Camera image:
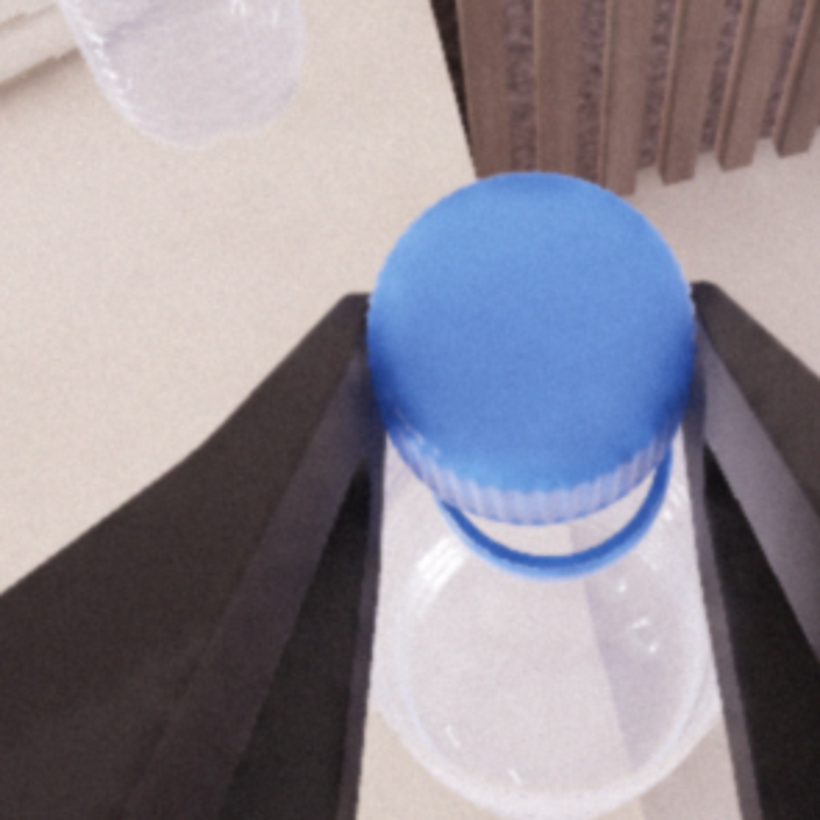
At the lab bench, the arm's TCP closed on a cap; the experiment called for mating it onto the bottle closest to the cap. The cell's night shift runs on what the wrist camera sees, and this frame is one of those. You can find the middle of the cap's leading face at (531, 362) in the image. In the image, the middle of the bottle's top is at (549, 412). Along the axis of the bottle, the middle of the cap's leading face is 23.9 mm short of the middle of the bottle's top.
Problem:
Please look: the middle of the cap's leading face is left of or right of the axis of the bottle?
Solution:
Left

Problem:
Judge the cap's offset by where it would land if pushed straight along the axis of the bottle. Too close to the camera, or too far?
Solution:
Too close.

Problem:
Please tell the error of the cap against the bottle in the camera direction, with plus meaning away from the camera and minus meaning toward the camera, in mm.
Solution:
-3.1 mm

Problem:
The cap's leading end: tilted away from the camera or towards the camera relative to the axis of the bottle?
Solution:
Away

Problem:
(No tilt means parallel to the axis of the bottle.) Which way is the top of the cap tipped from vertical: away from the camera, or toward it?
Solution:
toward

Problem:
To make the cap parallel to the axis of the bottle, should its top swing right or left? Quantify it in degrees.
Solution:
0°
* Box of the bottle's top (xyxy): [436, 307, 663, 530]
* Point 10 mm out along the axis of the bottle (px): (549, 381)
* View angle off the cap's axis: 17°
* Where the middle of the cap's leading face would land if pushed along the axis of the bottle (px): (533, 440)
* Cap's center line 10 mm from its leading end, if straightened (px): (530, 320)
